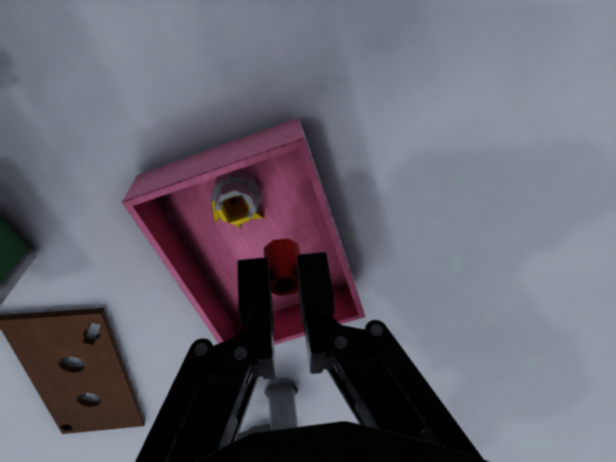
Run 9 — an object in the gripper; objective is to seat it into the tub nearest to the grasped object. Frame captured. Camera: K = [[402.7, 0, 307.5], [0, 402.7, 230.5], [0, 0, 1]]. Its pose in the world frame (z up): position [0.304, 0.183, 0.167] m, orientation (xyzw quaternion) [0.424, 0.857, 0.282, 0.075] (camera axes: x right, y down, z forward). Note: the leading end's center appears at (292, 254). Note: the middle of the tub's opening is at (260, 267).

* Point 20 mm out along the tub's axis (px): (261, 298)
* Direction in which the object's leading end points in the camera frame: [-0.12, -0.75, 0.65]
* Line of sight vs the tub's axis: 38°
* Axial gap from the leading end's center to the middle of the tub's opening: 29.6 mm
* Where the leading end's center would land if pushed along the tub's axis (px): (286, 211)
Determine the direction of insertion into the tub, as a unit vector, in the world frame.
[0.00, 0.00, -1.00]
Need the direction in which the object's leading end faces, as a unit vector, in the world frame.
[-0.20, -0.18, -0.96]
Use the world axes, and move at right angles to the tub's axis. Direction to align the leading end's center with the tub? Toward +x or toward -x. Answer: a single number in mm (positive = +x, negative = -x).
29.5
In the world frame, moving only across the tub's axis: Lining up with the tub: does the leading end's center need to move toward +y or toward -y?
+y
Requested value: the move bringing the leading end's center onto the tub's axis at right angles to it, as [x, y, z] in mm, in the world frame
[29.5, 8.2, 0.0]
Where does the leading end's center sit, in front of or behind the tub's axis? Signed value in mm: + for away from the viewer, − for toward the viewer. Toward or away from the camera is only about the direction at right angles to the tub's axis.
-27.9
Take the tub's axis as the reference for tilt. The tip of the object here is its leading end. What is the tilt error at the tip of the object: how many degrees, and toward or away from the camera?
16° toward the camera
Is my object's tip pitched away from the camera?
No.
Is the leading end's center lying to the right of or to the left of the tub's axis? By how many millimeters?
12.6 mm right
